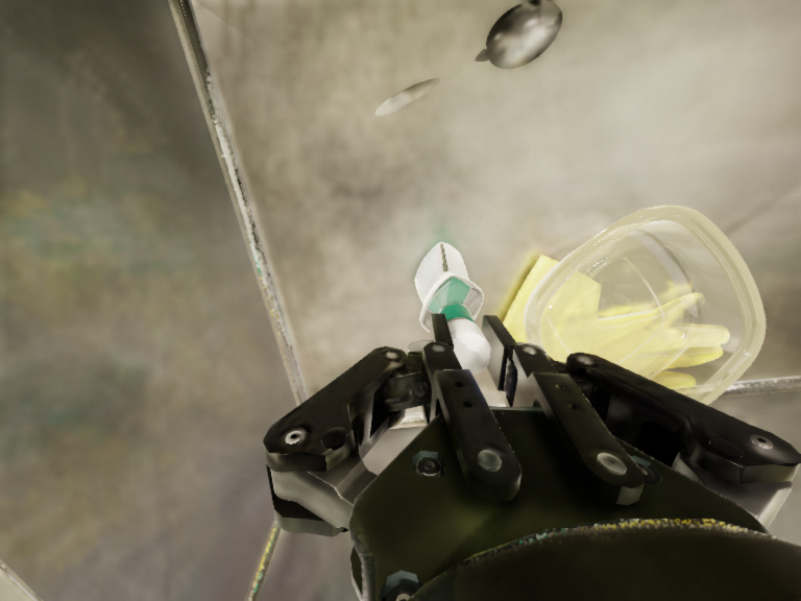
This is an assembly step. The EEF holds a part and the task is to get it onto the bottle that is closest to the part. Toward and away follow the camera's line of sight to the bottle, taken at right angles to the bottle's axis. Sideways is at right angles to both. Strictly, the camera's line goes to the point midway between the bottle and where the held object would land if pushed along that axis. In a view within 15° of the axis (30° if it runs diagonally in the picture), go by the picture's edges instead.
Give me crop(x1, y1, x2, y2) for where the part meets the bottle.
crop(410, 270, 520, 380)
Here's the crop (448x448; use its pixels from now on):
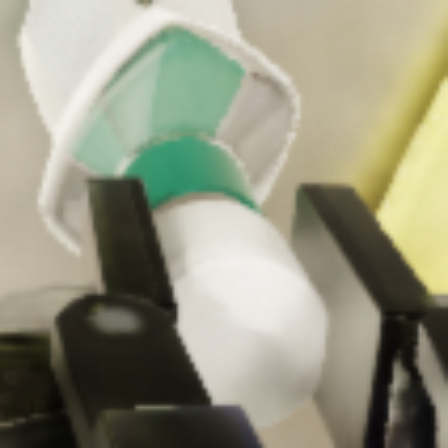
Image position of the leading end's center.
(205, 283)
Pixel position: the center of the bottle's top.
(199, 251)
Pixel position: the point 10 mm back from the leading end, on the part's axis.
(221, 316)
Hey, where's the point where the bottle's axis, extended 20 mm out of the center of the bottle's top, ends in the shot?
(225, 328)
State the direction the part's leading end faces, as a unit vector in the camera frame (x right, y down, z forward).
[-0.01, -0.29, 0.96]
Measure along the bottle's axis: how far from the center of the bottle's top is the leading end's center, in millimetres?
12.2 mm
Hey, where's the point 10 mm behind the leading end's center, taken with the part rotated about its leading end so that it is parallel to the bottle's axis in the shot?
(219, 324)
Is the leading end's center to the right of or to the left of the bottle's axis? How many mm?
0.6 mm left
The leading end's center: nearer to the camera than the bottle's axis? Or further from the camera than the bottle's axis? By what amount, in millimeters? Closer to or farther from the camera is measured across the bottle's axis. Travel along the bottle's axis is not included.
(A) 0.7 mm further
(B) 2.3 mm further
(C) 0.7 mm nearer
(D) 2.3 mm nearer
D
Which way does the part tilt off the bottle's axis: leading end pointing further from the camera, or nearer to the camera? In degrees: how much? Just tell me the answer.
6° further
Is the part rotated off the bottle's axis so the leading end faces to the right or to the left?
left
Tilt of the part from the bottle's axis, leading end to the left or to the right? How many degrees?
3° left
